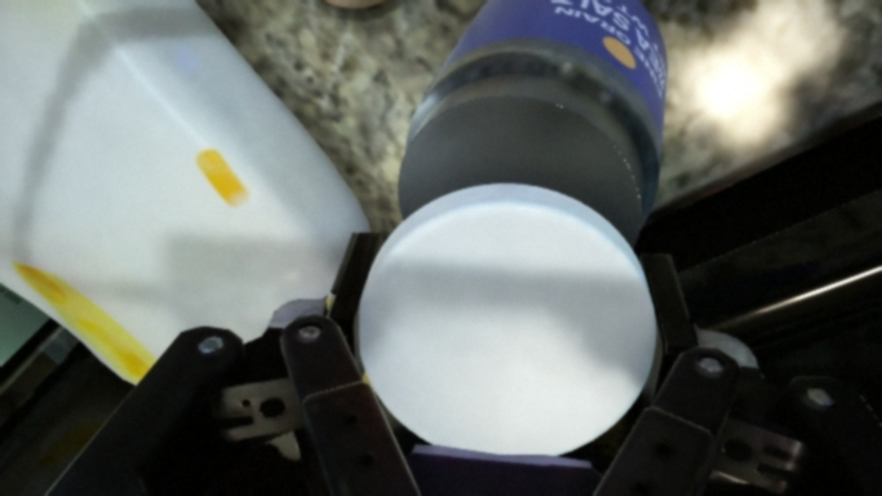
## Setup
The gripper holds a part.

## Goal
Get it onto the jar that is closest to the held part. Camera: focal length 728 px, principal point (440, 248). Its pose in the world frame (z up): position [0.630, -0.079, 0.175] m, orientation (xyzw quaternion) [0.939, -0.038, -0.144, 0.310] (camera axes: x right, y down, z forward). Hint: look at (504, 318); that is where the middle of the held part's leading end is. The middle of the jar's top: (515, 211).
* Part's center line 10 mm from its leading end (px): (505, 341)
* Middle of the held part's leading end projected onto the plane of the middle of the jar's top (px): (518, 270)

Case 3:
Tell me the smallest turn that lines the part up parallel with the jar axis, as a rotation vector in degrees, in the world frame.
[12, -12, 0]

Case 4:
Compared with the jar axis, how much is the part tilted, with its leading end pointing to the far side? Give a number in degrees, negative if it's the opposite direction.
14.9

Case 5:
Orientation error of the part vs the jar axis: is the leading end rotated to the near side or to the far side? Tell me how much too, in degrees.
Far side, 14.9 degrees

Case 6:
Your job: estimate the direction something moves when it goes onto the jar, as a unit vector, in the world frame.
[0.00, 0.00, -1.00]

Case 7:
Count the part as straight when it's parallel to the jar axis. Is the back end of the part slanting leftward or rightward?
It slants rightward.

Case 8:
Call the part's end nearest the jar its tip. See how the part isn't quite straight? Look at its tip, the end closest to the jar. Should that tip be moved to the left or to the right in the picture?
Right

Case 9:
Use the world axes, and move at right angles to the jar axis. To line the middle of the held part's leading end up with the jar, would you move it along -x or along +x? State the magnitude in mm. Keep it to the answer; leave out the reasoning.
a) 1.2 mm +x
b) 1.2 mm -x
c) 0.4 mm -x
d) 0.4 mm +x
a

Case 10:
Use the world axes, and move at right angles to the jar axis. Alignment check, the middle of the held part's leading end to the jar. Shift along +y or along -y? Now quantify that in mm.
+y, 17.7 mm

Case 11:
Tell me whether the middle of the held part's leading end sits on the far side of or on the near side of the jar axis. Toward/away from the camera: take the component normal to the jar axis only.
Far side

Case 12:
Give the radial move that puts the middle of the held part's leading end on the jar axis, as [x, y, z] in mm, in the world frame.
[1.2, 17.7, 0.0]
